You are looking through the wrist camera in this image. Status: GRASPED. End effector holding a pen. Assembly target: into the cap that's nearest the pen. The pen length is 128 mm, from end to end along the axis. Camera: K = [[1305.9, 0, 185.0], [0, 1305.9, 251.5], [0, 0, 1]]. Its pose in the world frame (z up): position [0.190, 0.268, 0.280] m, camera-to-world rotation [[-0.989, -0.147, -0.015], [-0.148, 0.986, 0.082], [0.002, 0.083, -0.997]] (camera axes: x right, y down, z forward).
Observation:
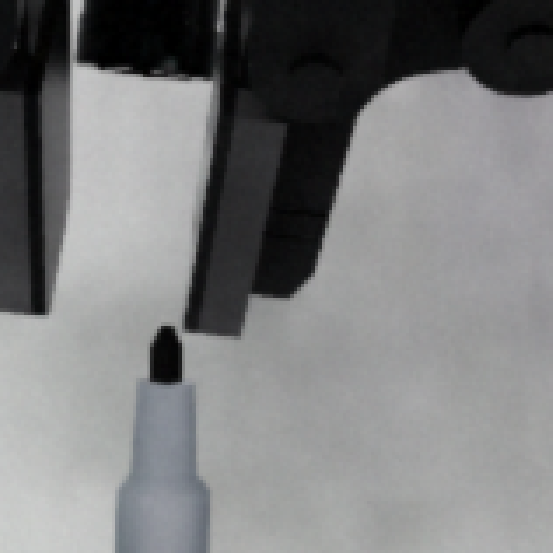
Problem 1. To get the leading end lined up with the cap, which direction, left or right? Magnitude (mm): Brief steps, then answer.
Leading end at (167, 325), cap at (144, 73)
Gap along the axis ≈ 29.0 mm
Pushed straight in, it lands at (195, 79)
Its miss has a component of 51.9 px right
Scale that way ≈ 8.62 px/mm
Offset = 51.9 / 8.62 = 6.0 mm
=> left, 6.0 mm
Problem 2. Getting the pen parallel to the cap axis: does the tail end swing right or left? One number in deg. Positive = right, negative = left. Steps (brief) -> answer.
Leading end at (167, 325)
20 mm back along its center line: (163, 492)
If it were straight, that would be at (148, 491)
The difference has a component of 15.1 px right
At about 8.4 px/mm, that's 15.1 / 8.4 = 1.8 mm
Its tail end leans asin(1.8 / 20) = 5° that way, so its leading end points left
=> -5
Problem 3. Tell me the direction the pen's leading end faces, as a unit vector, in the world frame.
[0.12, -0.99, -0.02]
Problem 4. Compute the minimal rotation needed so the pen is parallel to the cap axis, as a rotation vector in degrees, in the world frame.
[-1, 0, -5]
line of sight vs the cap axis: 87°
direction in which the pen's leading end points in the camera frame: [0.02, -1.00, -0.06]
